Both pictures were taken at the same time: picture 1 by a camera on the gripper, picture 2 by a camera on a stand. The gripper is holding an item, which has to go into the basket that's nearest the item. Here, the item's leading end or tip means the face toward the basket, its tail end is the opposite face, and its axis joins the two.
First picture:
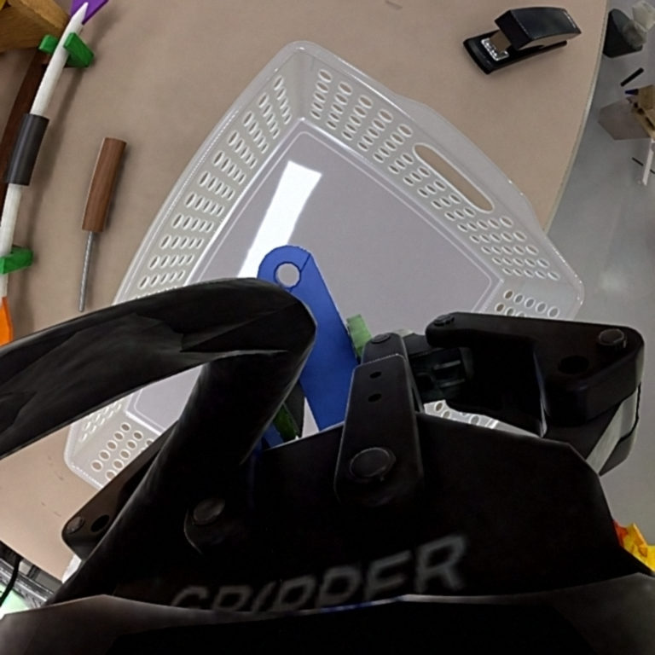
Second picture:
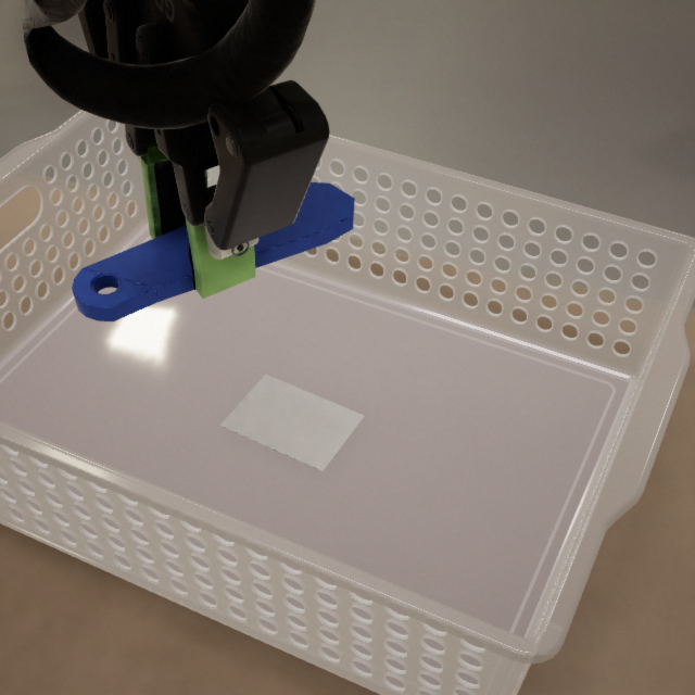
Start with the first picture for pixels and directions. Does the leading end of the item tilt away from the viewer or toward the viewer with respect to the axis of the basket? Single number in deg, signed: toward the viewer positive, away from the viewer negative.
-2
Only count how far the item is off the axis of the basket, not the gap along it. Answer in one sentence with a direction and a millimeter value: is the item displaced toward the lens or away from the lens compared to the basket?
It is displaced 19.1 mm toward the lens.
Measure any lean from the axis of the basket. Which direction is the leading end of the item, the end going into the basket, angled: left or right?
right
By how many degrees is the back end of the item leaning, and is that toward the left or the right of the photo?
4°, toward the left.
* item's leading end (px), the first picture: x=326, y=370
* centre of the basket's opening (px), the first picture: x=306, y=399
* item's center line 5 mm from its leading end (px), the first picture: x=326, y=374
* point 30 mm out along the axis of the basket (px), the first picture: x=307, y=433
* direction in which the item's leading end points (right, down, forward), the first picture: [0.00, -0.24, 0.97]
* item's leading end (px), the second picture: x=221, y=257
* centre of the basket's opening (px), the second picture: x=277, y=289
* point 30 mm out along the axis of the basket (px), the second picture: x=275, y=225
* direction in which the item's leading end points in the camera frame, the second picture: [-0.01, 0.67, 0.74]
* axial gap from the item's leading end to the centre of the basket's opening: 10.5 mm
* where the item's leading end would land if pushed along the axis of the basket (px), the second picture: x=223, y=279
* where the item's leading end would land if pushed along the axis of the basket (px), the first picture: x=324, y=361
